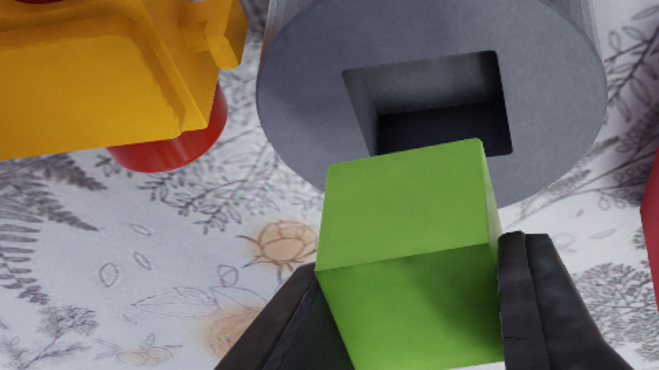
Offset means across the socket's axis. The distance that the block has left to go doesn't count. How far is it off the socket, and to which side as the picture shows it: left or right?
2 mm to the left

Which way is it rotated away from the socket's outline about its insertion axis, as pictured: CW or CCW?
CCW

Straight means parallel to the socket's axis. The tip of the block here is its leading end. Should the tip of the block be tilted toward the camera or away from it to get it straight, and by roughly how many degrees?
Toward the camera, 11.9°

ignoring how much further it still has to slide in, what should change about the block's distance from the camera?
make it farther

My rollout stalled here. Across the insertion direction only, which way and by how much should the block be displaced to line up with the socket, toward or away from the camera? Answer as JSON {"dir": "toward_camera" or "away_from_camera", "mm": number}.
{"dir": "away_from_camera", "mm": 2}
